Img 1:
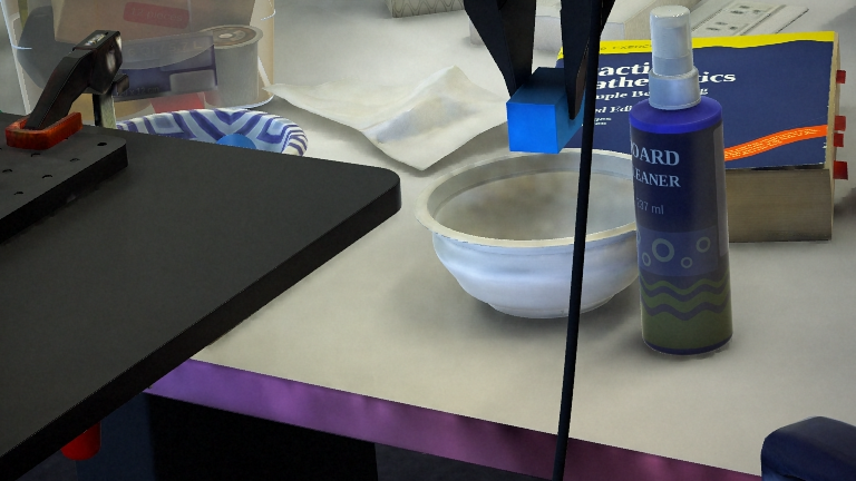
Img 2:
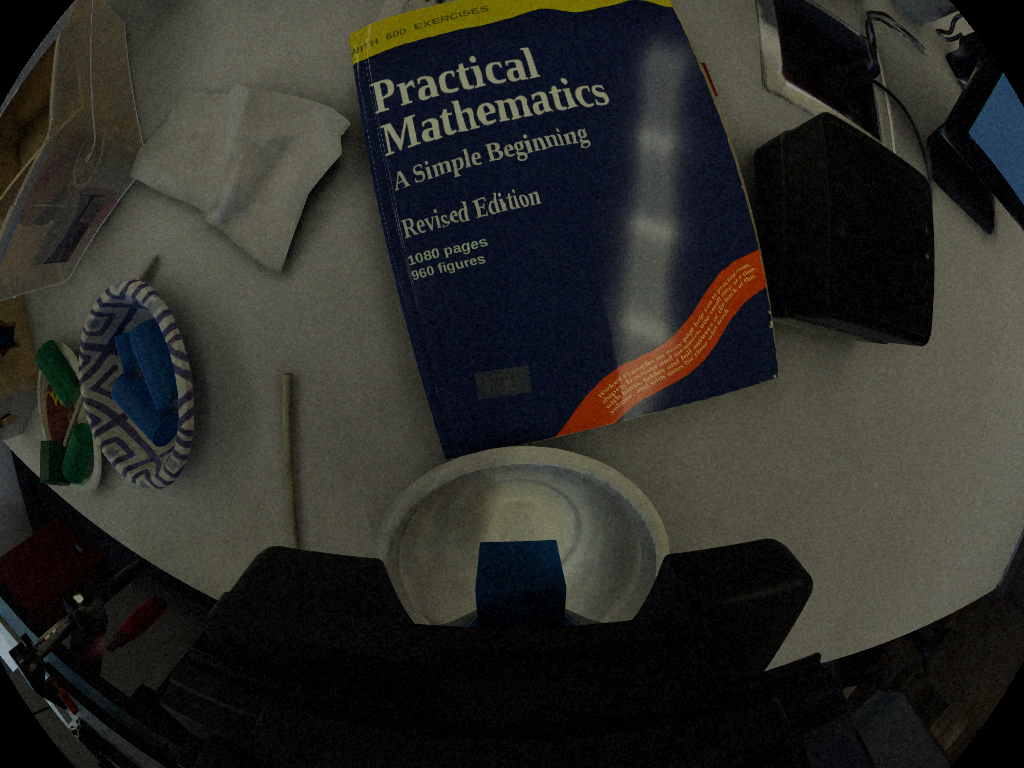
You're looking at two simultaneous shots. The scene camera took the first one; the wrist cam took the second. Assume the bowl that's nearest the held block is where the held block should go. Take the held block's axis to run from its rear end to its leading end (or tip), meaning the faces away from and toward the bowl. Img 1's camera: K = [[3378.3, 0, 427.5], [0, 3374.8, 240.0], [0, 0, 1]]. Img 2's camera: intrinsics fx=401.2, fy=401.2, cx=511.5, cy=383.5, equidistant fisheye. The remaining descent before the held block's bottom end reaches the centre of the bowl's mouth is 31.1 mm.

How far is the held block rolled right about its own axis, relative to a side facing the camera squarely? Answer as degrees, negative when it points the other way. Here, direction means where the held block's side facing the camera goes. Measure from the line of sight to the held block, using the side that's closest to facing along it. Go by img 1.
-19
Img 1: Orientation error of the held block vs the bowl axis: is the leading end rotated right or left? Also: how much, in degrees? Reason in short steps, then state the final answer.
Leading end at (549, 134)
30 mm back along its center line: (546, 85)
If it were straight, that would be at (546, 85)
The difference has a component of 0.2 px left
At about 1.74 px/mm, that's 0.2 / 1.74 = 0.1 mm
Its rear end leans asin(0.1 / 30) = 0° that way
Answer: 0 degrees
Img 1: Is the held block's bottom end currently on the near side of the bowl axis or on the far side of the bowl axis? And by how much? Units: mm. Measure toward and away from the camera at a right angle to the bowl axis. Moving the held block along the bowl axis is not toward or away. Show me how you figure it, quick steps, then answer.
Img 1: leading end at (549, 134), bowl at (547, 195)
Img 2: leading end at (519, 598), bowl at (522, 586)
Let g be the gap along the axis, d the offset away from img 1's camera, and s the offset to the right in img 1
s ≈ 4.1 mm
In img 1 it looks 35.6 mm out along the axis: 0.93 g + 0.36 d = 35.6
In img 2 it looks 4.9 mm out along the axis: 0.63 g - 0.74 d - 0.23 s = 4.9
Solving: g = 31.1 mm, d = 18.6 mm
Answer: Far side, 18.6 mm
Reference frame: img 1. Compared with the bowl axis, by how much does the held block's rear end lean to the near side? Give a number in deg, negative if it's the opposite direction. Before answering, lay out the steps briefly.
If it were straight, the held block would be seen about 70° from end-on
It's seen about 69° from end-on
Its rear end leans 70 - 69 = 1° to the near side, so its leading end points to the far side
Answer: 1
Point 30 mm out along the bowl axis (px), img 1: (543, 147)
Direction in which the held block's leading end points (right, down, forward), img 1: [0.08, 0.92, 0.38]
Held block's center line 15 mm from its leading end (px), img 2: (520, 622)
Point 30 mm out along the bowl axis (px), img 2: (524, 626)
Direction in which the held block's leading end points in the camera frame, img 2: [-0.02, -0.19, 0.98]
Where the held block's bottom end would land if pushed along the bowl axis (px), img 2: (517, 557)
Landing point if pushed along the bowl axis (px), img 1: (553, 184)
